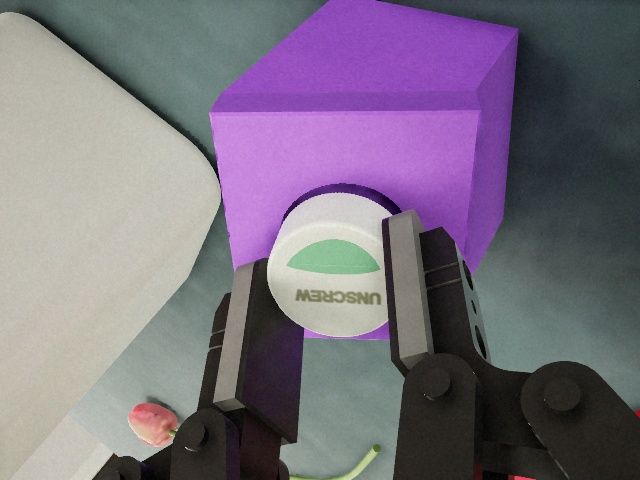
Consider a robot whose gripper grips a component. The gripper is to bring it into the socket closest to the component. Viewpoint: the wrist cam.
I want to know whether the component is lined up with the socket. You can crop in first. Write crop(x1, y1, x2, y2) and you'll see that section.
crop(160, 70, 440, 350)
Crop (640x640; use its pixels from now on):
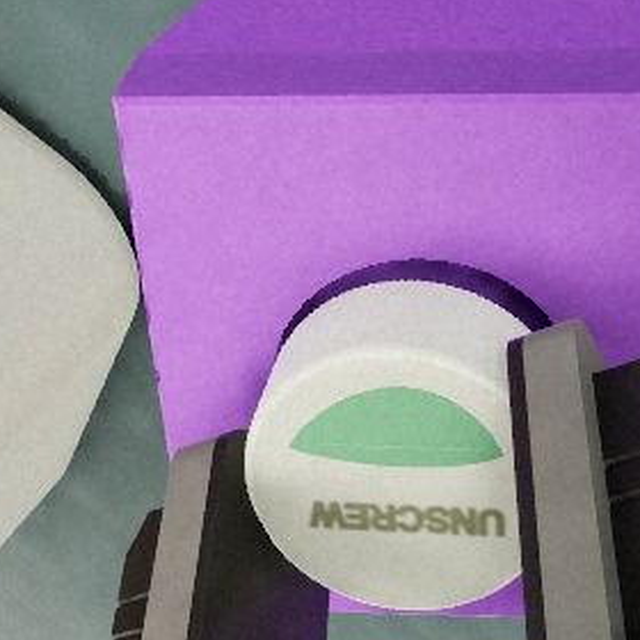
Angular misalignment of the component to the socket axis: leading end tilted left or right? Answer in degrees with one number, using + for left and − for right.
-5
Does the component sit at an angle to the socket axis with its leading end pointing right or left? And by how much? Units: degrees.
right, 5°
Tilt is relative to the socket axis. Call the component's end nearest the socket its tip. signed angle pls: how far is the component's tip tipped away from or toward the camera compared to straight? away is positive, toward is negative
+3°
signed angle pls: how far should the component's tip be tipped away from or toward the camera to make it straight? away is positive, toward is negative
-3°
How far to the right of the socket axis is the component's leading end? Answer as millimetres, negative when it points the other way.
-0.3
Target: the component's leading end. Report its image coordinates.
[417, 414]
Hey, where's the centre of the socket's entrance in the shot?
[422, 392]
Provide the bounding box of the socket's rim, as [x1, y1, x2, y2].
[272, 259, 575, 510]
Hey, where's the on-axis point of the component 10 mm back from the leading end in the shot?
[404, 467]
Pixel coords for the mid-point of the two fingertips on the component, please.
[411, 486]
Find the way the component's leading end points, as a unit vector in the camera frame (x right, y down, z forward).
[0.16, -0.51, 0.85]
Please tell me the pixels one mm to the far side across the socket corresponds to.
7.7
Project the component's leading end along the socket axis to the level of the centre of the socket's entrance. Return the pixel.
[419, 393]
